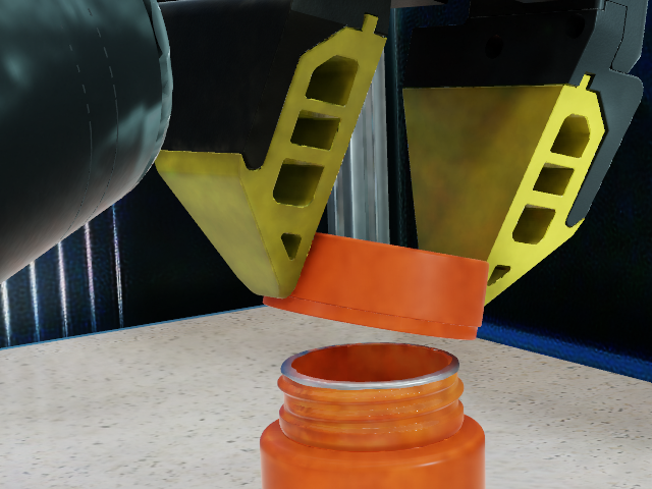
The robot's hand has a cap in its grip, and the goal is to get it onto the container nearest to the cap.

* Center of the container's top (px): (369, 361)
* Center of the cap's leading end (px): (368, 321)
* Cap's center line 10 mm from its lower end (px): (375, 278)
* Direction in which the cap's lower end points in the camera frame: [-0.17, 0.99, 0.00]
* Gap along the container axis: 9 mm
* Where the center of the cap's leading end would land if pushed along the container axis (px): (369, 358)

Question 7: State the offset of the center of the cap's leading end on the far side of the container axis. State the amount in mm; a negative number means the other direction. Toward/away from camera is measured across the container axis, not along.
3

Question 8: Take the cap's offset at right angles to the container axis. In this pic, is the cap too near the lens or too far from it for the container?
Too far

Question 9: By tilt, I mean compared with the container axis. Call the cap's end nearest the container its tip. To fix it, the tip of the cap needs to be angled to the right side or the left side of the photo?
It needs to be angled to the right side.

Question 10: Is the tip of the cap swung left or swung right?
It's swung left.

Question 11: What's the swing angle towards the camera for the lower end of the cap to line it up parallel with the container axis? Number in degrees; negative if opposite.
-9

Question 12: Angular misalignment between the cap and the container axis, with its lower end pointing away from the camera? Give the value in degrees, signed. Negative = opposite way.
-9
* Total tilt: 15 degrees
